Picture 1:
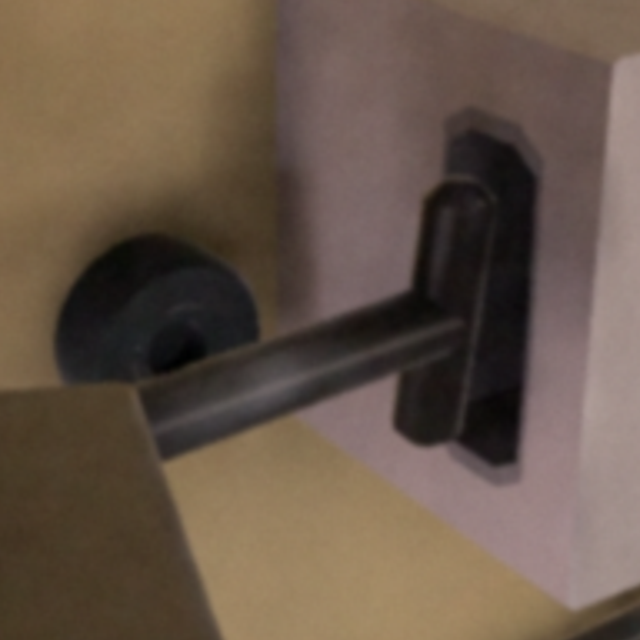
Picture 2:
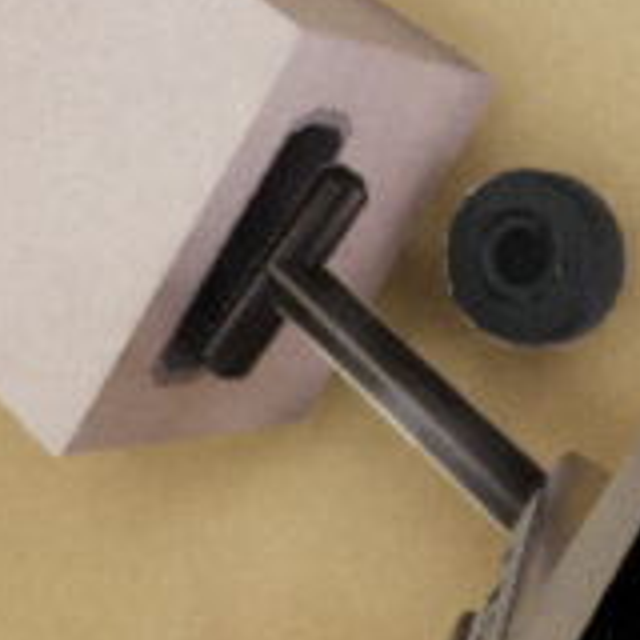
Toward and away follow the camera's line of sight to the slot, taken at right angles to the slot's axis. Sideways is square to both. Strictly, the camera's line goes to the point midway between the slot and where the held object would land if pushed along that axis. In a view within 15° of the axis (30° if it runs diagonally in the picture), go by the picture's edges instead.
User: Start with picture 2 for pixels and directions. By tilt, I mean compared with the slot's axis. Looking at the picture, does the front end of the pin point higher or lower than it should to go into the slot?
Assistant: higher
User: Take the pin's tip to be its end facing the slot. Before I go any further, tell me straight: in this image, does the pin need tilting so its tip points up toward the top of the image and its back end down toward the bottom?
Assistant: No
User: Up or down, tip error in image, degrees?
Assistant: Up 3°
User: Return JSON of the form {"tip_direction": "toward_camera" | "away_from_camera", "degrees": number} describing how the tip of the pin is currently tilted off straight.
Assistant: {"tip_direction": "away_from_camera", "degrees": 6}
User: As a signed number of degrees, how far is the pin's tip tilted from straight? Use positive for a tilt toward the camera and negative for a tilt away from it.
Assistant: -6°
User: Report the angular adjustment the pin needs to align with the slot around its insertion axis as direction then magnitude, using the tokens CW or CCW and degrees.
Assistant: CCW 6
